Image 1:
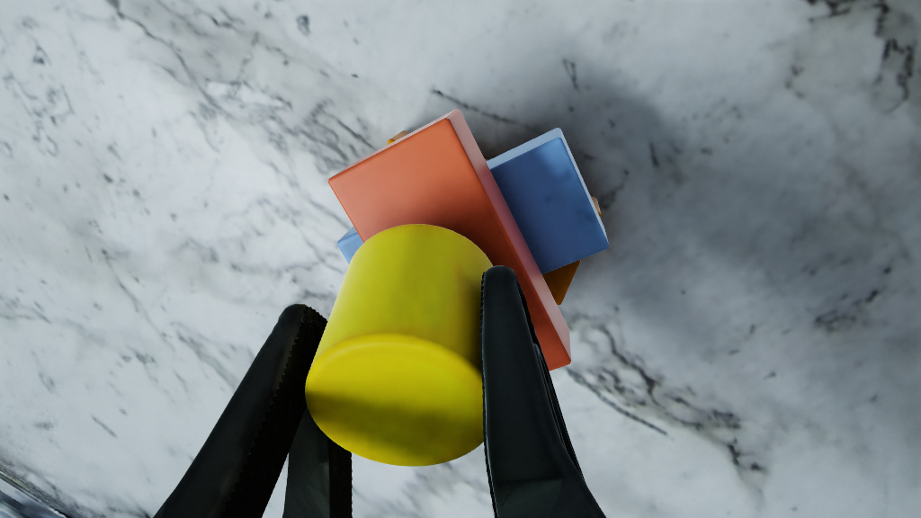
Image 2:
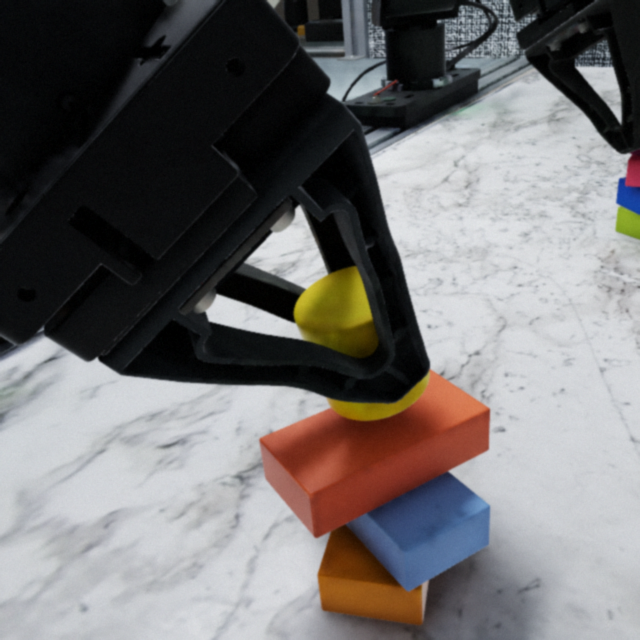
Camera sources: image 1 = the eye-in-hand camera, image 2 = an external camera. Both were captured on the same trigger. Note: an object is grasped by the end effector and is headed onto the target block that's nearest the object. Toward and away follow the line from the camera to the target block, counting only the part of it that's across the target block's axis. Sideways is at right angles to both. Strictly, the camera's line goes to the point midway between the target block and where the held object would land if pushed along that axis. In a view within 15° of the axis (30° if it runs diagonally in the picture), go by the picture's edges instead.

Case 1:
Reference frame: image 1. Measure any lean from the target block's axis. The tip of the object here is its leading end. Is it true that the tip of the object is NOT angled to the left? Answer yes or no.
no
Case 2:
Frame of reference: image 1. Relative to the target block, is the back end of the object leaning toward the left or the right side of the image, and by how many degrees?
Toward the right side, 10 degrees
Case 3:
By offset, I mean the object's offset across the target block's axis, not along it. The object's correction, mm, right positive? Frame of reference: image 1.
4.7 mm
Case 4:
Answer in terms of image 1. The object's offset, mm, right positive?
-4.7 mm
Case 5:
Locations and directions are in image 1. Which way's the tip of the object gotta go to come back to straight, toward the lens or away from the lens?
Away
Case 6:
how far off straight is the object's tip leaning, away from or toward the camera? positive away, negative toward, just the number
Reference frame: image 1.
-10°
